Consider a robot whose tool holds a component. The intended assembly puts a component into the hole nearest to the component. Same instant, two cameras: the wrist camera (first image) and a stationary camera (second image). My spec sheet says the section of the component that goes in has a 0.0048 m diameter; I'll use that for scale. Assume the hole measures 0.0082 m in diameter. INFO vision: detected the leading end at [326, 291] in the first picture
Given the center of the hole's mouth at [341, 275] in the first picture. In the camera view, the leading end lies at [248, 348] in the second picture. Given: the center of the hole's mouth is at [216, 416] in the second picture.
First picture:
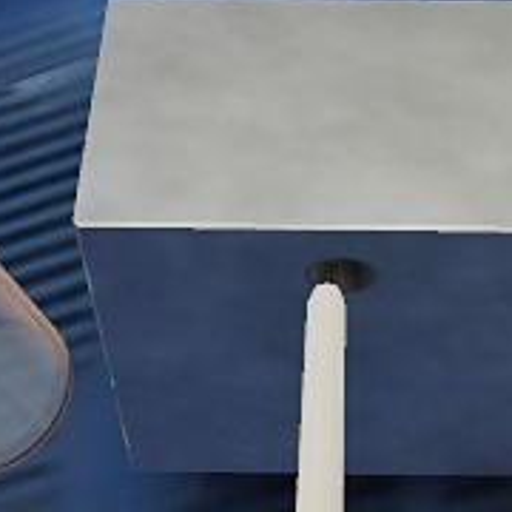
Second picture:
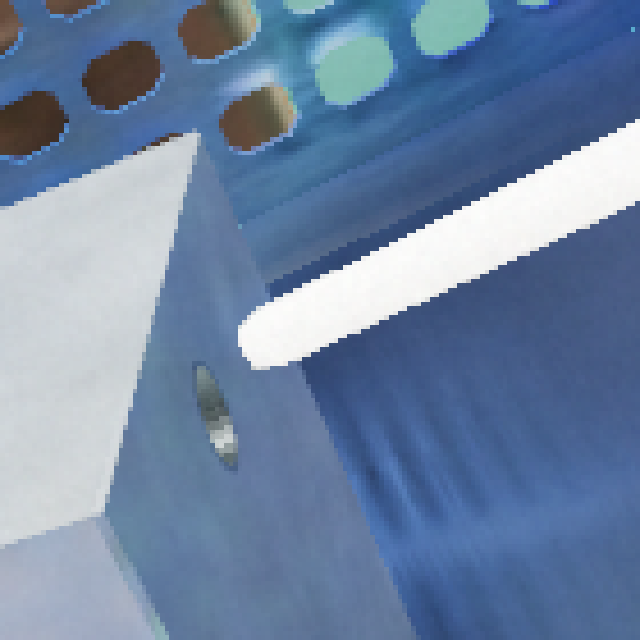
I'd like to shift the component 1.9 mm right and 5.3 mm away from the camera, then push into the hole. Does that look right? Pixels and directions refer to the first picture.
No. Swing the component's back end 6° away from the camera, pivoting on its leading end. Then make that move, and slide it straight in.
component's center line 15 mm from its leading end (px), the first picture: [323, 403]
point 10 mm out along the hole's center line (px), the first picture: [340, 349]
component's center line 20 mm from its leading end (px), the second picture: [492, 231]
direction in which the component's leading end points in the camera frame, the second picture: [-0.84, 0.36, 0.40]
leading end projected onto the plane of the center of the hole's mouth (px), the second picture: [187, 369]
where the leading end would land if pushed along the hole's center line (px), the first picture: [327, 254]

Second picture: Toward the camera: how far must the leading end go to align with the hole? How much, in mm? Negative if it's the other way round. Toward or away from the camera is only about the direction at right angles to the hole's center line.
-3.8
